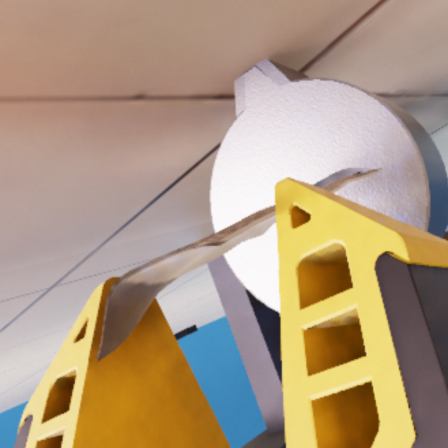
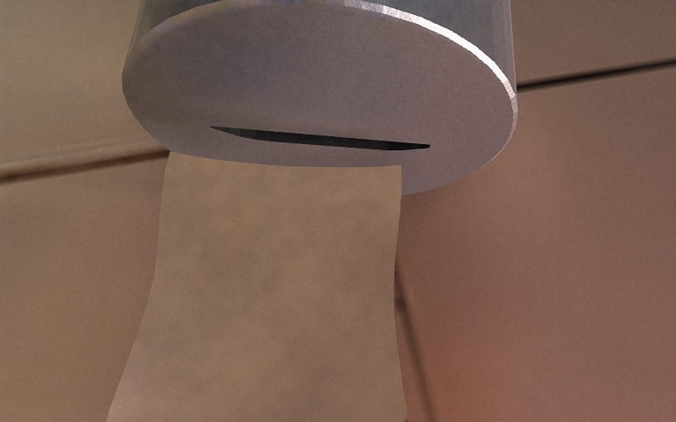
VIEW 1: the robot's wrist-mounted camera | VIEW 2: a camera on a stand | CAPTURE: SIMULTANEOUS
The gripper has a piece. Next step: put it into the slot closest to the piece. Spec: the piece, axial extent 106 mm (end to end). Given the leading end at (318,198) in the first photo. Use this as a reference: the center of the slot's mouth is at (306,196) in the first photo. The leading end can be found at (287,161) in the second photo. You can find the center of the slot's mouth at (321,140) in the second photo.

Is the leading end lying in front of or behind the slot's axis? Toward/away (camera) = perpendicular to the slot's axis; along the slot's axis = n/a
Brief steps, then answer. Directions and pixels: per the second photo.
The second photo: leading end at (287,161), slot at (321,140)
The first photo: leading end at (318,198), slot at (306,196)
Let g be the gap along the axis, d the offset away from the second photo's camera, and s the offset to the right in the second photo
s ≈ -8.1 mm
In the second photo it looks 5.9 mm out along the axis: 0.89 g + 0.45 d + 0.02 s = 5.9
In the first photo it looks 1.0 mm across the axis (down is positive): -0.95 d + 0.31 s = 1.0
Solving: g = 8.7 mm, d = -3.7 mm
Final answer: in front
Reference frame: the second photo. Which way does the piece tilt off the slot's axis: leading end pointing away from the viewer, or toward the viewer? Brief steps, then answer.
If it were straight, the piece would be seen about 66° from end-on
It's seen about 58° from end-on
Its back end leans 66 - 58 = 8° toward the viewer, so its leading end points away from the viewer
Final answer: away
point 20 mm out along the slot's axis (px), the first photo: (283,198)
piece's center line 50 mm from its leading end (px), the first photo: (259,227)
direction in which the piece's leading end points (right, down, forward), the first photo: [0.43, -0.02, 0.90]
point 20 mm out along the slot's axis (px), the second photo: (314,211)
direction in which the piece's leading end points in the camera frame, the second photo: [0.05, -0.90, 0.44]
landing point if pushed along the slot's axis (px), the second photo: (291,130)
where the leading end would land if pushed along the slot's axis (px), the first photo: (327,197)
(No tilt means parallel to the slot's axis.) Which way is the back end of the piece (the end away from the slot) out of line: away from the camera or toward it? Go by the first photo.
Toward it
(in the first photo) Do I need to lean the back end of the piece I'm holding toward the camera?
No.
